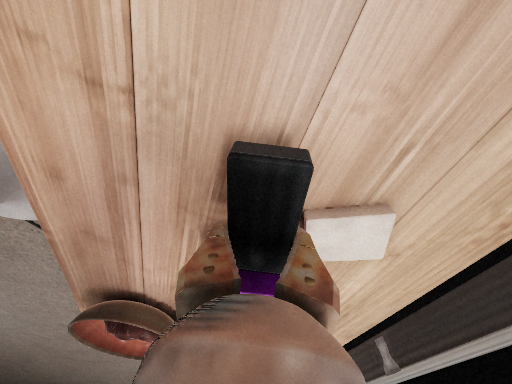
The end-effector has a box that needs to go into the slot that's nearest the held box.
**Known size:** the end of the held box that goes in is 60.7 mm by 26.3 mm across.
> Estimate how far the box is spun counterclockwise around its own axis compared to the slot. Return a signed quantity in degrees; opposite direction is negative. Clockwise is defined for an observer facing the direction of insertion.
-1.1

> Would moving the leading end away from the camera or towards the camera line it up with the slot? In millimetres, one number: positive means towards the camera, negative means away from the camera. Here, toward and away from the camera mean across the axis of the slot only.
-3.0

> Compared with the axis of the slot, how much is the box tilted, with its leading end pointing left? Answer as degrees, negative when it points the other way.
-0.5

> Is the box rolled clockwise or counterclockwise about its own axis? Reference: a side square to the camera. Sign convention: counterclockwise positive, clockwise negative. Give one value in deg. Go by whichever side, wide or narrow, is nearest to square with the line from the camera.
2.1

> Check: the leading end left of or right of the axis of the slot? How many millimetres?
2.4 mm left

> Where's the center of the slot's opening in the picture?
[259, 261]

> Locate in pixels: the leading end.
[257, 260]

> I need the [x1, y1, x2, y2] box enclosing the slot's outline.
[230, 248, 288, 275]

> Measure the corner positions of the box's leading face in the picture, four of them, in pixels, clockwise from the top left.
[233, 248], [283, 254], [284, 275], [229, 268]

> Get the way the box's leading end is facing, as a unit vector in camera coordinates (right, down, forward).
[-0.08, 0.80, 0.60]

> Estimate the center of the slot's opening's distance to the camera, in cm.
24.1 cm

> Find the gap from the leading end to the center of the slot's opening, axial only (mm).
4.6

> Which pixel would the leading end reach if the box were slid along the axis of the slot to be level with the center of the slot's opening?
[257, 263]

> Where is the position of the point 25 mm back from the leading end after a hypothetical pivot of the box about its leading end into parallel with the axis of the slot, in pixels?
[260, 246]
